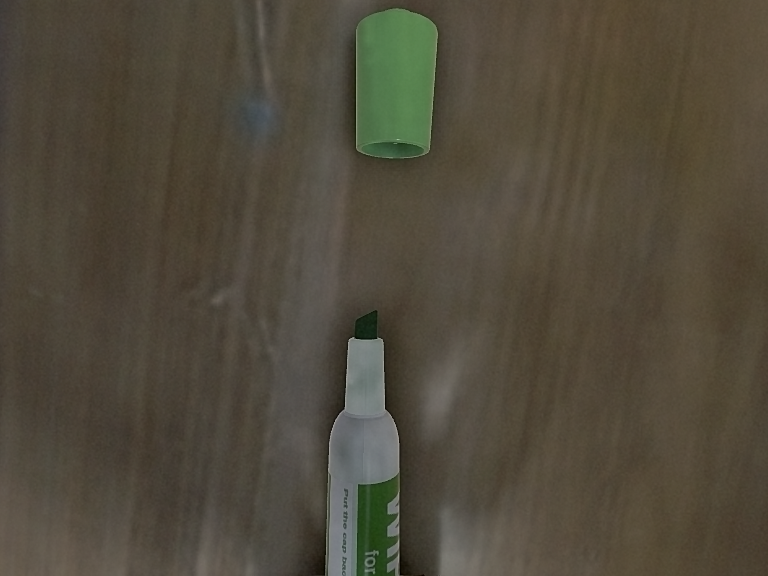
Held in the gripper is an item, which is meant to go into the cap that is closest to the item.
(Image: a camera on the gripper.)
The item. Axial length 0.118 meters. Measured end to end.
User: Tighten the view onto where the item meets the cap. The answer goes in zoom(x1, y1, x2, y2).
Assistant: zoom(170, 50, 620, 500)
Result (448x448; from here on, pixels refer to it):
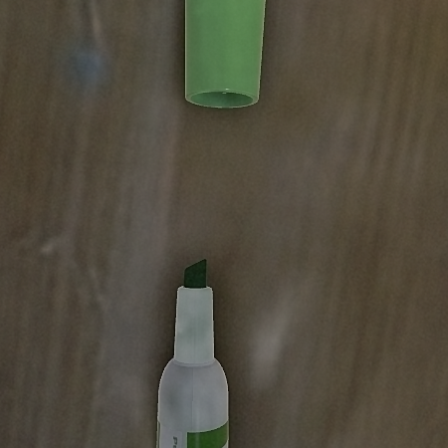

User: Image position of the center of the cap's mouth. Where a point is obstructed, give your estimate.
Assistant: (221, 99)

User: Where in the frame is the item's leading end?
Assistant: (199, 258)

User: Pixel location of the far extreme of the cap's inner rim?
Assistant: (220, 107)

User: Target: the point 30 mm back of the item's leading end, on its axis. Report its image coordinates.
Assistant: (197, 388)

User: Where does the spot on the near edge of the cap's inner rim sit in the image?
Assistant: (222, 91)

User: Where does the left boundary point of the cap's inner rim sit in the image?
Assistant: (190, 98)

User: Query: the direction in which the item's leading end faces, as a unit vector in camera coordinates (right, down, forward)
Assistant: [0.02, -1.00, -0.01]

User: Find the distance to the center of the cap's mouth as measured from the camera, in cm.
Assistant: 9.6 cm

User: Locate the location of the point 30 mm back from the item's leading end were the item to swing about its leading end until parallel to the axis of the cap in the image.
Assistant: (195, 385)

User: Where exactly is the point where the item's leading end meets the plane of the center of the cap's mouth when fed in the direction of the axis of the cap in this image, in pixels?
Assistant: (204, 104)

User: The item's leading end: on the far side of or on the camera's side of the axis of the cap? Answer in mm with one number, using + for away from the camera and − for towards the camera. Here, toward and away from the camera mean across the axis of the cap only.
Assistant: +4.5

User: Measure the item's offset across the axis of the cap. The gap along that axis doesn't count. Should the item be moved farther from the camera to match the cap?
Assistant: No

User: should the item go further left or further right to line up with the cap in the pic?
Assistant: further right

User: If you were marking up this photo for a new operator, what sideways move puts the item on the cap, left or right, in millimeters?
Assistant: Right, 3.8 mm
